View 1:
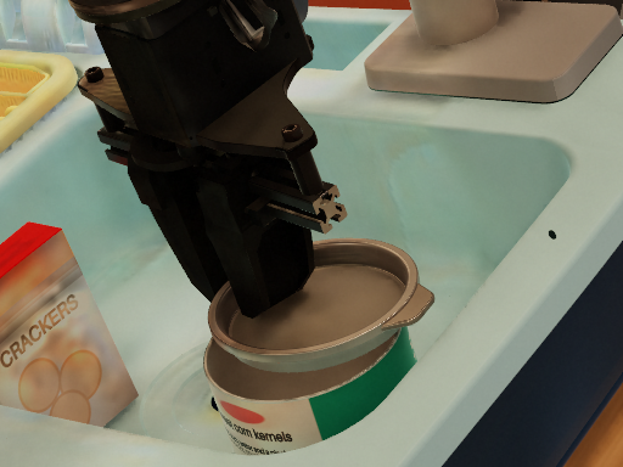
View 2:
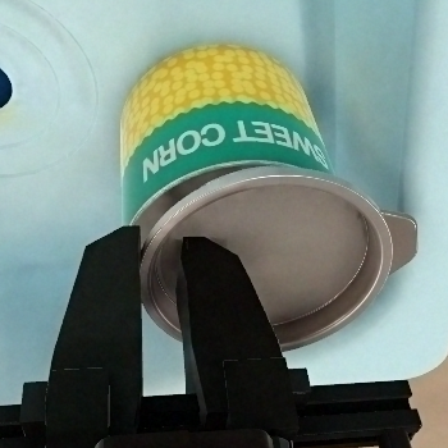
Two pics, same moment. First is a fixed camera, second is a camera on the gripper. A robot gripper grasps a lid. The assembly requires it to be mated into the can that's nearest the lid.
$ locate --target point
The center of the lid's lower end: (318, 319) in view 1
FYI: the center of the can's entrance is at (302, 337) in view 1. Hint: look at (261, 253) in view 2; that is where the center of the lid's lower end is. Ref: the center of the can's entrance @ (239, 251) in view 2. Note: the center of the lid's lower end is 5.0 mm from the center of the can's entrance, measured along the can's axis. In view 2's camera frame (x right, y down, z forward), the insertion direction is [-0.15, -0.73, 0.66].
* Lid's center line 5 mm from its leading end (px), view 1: (314, 304)
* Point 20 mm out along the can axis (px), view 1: (283, 281)
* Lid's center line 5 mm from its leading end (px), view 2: (265, 267)
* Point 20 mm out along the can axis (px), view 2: (251, 312)
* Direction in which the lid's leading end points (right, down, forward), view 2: [-0.13, -0.69, 0.71]
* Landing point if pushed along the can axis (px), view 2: (258, 239)
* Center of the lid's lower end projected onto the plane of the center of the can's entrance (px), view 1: (323, 333)

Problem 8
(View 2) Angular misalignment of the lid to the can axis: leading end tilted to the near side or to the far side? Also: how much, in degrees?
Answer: Far side, 3.7°

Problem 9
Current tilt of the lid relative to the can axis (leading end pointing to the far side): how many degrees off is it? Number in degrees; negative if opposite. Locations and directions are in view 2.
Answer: 3.7

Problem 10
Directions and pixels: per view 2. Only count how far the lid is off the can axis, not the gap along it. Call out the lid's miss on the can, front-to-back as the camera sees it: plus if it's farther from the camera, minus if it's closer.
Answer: -3.1 mm

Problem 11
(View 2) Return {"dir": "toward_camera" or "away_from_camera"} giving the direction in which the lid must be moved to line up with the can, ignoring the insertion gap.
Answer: {"dir": "away_from_camera"}

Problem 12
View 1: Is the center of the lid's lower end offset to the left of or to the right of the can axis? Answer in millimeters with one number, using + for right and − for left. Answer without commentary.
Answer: 6.2
